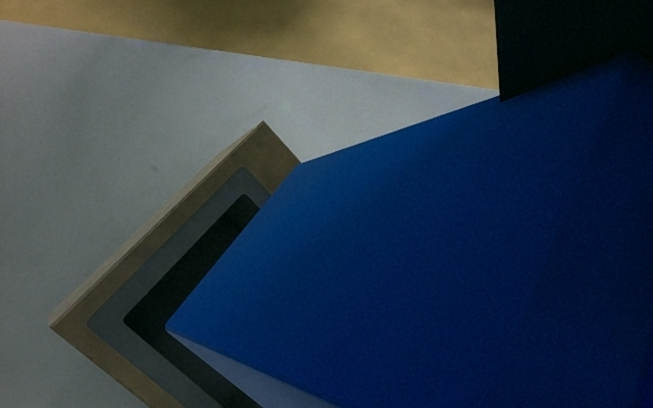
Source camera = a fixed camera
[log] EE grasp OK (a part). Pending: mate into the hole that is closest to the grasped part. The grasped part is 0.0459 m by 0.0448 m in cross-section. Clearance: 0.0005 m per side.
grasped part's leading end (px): (310, 305)
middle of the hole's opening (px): (249, 309)
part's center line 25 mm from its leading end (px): (383, 315)
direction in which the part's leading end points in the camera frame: [-0.55, 0.10, 0.83]
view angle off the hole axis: 21.8°
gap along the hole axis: 31.7 mm
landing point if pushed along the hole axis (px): (255, 300)
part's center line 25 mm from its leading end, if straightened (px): (378, 310)
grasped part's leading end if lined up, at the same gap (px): (303, 315)

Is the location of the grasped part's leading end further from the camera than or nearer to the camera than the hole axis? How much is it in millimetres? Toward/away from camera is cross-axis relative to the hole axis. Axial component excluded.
1.5 mm further

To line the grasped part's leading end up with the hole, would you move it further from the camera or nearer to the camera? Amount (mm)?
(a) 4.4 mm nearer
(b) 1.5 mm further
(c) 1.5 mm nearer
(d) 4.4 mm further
c

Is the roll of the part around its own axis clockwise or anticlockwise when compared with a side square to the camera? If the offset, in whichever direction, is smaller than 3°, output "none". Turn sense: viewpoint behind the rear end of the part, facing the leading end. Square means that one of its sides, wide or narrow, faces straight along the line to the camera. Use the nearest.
clockwise

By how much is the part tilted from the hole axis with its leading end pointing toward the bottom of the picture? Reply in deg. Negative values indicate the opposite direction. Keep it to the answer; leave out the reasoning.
-1.9

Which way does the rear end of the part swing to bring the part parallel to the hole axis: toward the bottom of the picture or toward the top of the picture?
up

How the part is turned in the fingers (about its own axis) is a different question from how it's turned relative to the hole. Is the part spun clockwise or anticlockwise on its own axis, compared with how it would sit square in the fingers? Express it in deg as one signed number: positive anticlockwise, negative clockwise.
-10.5

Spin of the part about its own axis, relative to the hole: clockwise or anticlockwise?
anticlockwise

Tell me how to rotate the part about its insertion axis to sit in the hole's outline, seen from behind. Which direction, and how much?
Clockwise, 2.7 degrees

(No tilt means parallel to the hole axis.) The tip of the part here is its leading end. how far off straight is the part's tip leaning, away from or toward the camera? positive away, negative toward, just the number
-2.8°

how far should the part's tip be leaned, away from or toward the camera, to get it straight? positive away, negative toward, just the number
+2.8°
